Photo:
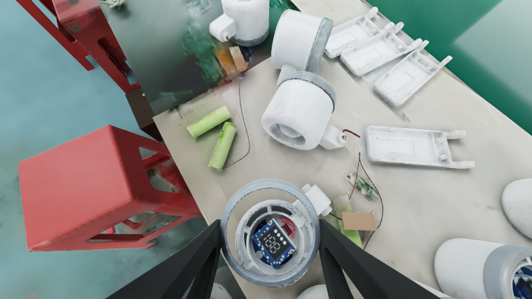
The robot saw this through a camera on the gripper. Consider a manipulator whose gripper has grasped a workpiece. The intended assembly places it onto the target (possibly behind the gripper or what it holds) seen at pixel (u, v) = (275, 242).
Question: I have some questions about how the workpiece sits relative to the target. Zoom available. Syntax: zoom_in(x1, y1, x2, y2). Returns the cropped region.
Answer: zoom_in(140, 89, 350, 299)
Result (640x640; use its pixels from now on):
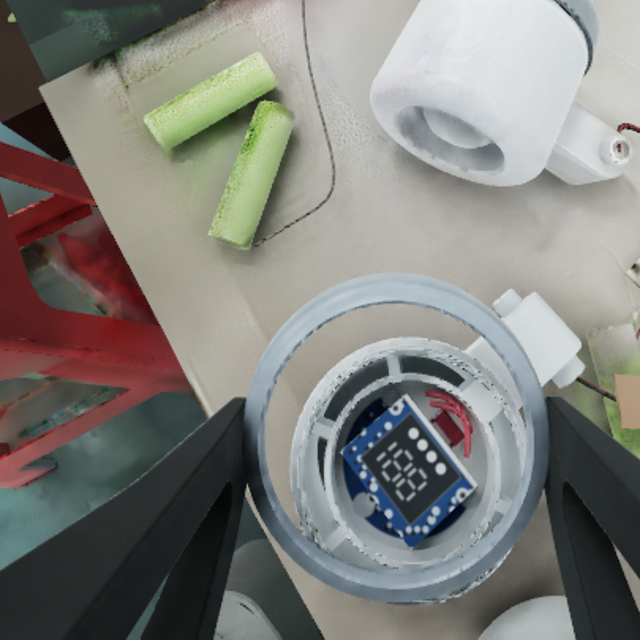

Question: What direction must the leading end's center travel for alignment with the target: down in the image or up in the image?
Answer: Down

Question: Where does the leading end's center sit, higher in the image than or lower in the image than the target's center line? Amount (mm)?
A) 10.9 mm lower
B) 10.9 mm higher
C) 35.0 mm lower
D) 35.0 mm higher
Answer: B

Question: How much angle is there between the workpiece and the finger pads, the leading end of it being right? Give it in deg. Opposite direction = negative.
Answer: 0

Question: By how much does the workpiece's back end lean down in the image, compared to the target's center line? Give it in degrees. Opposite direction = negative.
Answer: 13

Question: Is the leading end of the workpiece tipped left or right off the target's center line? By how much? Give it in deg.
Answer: Right, 1 degree

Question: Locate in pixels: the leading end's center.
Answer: (394, 421)

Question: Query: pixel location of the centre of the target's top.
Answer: (412, 468)

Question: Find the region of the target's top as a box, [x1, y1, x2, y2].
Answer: [299, 349, 527, 602]

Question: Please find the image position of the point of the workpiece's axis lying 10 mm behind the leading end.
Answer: (395, 437)

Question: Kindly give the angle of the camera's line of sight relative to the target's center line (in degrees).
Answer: 9 degrees

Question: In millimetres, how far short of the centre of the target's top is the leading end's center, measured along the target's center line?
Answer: Can't tell exactly from nearly end-on: roughly 12 to 27 mm. A side view would settle it.

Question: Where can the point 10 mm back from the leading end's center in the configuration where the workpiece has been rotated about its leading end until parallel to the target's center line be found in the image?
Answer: (396, 425)

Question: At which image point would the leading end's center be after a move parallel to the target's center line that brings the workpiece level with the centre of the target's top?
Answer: (393, 415)
